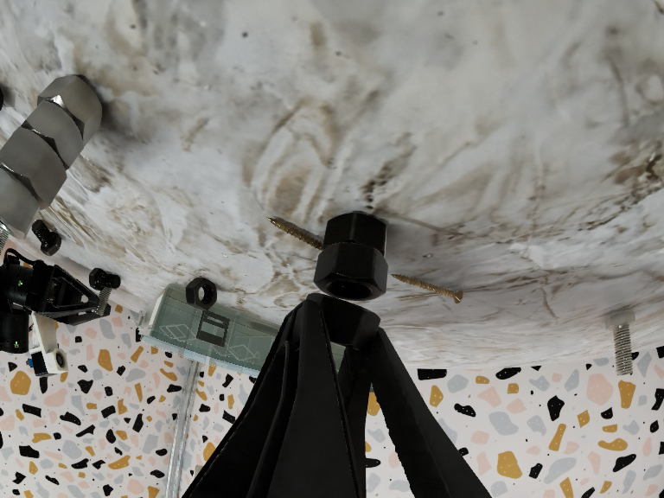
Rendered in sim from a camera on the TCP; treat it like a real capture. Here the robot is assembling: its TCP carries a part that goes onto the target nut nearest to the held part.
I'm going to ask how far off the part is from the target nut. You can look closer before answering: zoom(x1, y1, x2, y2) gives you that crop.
zoom(260, 230, 420, 390)
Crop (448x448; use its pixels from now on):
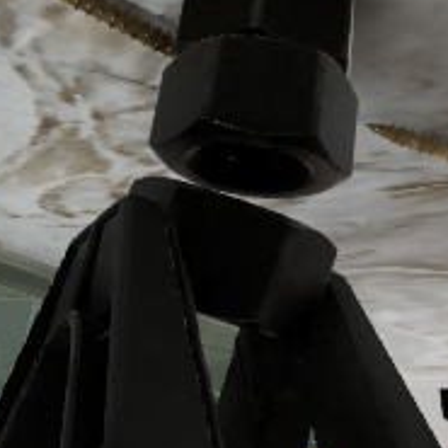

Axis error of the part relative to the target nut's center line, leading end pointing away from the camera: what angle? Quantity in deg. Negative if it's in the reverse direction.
-12

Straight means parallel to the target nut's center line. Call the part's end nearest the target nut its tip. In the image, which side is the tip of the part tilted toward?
Right

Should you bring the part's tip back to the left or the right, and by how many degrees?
The left, 11°

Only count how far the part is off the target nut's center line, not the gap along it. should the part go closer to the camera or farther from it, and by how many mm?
farther from the camera, 2 mm
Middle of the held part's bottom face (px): (238, 206)
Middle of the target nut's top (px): (248, 170)
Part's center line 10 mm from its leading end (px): (207, 292)
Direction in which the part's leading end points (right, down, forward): [0.34, -0.91, 0.25]
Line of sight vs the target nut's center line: 70 deg
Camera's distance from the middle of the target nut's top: 9.2 cm
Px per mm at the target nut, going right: 8.8
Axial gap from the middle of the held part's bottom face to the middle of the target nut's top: 5 mm
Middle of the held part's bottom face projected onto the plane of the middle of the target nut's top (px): (244, 165)
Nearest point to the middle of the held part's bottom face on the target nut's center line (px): (242, 211)
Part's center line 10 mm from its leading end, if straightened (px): (224, 295)
